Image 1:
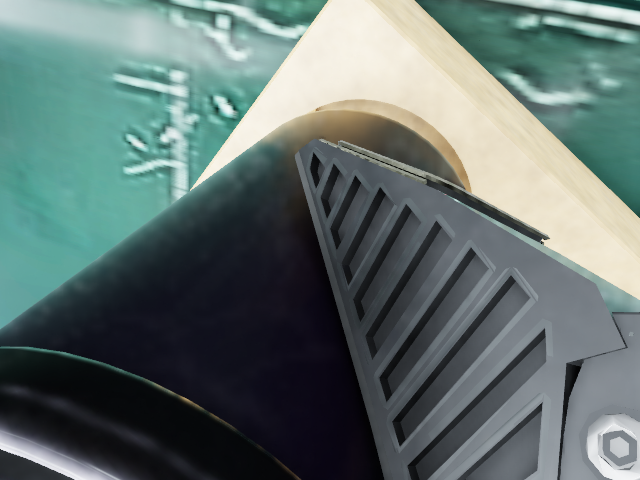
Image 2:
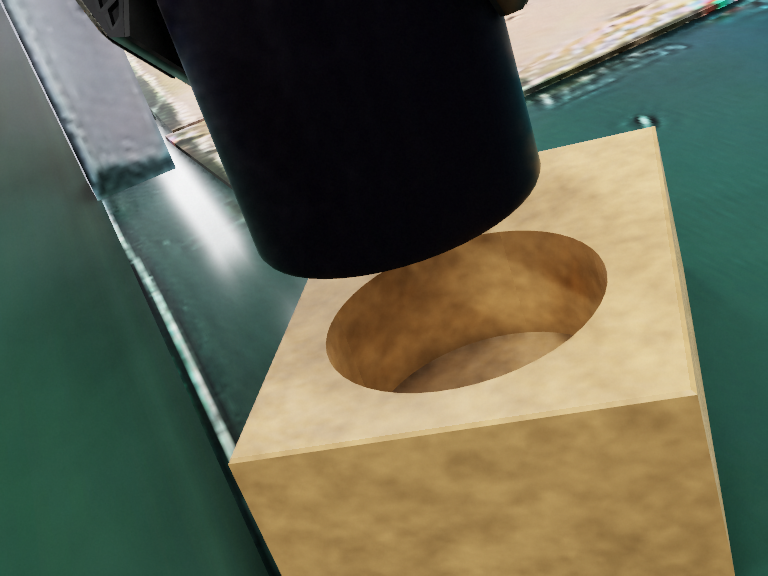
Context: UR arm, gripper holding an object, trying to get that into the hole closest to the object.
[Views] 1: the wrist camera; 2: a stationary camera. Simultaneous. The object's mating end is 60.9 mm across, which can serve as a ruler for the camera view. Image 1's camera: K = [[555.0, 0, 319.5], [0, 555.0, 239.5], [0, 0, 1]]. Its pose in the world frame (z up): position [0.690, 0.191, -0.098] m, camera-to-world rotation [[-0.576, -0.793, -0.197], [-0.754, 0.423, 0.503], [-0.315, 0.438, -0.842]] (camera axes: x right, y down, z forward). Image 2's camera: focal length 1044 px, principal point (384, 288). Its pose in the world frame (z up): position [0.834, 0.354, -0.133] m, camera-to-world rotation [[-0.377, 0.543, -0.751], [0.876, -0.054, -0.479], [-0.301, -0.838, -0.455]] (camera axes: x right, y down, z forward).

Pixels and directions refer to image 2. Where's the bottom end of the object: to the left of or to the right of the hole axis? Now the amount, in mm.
6.5 mm left

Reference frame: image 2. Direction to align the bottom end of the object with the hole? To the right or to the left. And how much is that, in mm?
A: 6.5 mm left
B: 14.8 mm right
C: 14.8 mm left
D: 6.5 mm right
D

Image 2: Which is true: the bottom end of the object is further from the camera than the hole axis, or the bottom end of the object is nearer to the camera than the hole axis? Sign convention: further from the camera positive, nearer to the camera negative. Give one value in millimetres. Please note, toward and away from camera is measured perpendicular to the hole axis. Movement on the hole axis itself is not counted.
0.8

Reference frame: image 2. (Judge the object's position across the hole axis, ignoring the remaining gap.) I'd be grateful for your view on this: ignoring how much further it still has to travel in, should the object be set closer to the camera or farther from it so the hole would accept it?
closer
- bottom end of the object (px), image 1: (349, 230)
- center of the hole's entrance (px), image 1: (362, 206)
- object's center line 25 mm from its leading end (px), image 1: (316, 281)
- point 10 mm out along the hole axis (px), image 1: (354, 220)
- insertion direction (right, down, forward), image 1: [0.32, -0.44, 0.84]
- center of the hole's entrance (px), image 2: (462, 303)
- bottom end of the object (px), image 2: (396, 202)
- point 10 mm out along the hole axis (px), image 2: (450, 265)
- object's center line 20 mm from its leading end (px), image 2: (368, 113)
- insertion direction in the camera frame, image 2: [0.30, 0.84, 0.45]
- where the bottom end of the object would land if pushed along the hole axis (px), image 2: (433, 311)
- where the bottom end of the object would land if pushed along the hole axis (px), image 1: (374, 190)

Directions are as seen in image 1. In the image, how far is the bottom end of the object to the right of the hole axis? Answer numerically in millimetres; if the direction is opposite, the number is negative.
3.3
